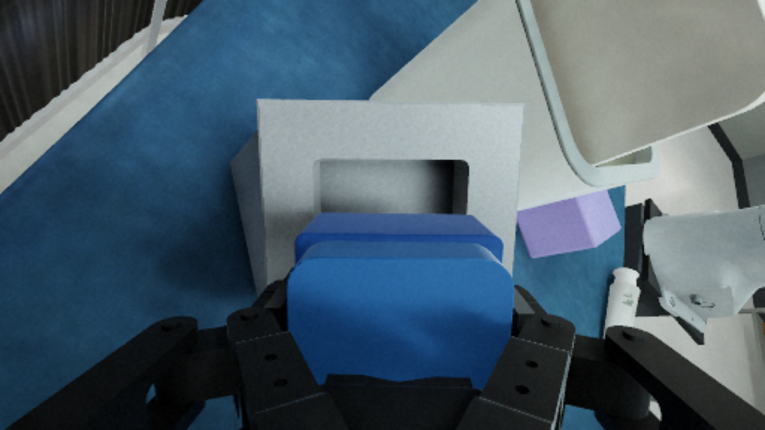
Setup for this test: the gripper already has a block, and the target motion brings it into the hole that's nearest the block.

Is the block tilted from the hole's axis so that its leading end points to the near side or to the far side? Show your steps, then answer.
Leading end at (394, 290)
50 mm back along its center line: (398, 355)
If it were straight, that would be at (409, 357)
The difference has a component of 4.5 px to the near side
At about 3.13 px/mm, that's 4.5 / 3.13 = 1.4 mm
Its back end leans asin(1.4 / 50) = 2° that way, so its leading end points to the far side
=> far side

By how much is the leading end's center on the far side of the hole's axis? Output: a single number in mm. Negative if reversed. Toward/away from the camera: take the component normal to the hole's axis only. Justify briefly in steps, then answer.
Leading end at (394, 290), hole at (390, 235)
Gap along the axis ≈ 18.1 mm
Pushed straight in, it lands at (391, 275)
Its miss has a component of 38.8 px to the far side
Scale that way ≈ 2.11 px/mm
Offset = 38.8 / 2.11 = 18.4 mm
=> 18.4

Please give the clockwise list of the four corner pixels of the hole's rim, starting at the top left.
(312, 158), (469, 159), (461, 305), (316, 307)

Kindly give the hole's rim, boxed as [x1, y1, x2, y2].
[312, 158, 469, 307]

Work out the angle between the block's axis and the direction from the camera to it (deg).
22

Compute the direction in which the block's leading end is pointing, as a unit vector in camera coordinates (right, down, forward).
[0.01, -0.19, 0.98]

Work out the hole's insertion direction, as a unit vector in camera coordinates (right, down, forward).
[-0.05, -0.20, 0.98]

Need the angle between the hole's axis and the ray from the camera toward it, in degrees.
15
